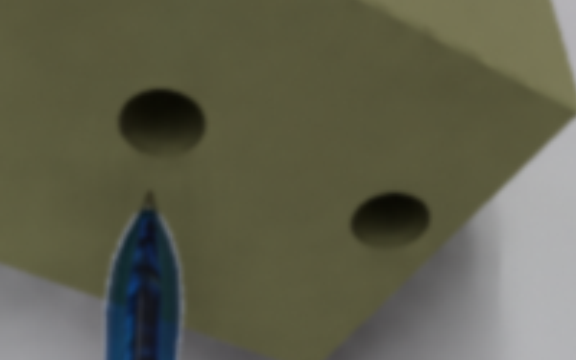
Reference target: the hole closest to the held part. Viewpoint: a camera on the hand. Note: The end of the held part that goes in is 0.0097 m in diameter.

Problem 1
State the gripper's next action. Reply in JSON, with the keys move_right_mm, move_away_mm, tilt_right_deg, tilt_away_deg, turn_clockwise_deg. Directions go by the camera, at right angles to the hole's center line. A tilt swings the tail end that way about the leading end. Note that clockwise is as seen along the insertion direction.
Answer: {"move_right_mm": 1.3, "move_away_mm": 3.5, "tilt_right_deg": 0, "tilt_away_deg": -1, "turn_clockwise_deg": 0}
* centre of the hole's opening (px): (162, 124)
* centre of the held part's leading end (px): (150, 190)
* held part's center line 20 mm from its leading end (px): (143, 305)
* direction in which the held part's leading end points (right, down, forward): [0.00, -0.82, 0.57]
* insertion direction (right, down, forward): [-0.01, -0.81, 0.58]
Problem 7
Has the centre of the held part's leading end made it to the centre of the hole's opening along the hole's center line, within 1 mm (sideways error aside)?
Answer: no
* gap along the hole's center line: 17.6 mm
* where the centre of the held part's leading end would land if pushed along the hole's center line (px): (153, 104)
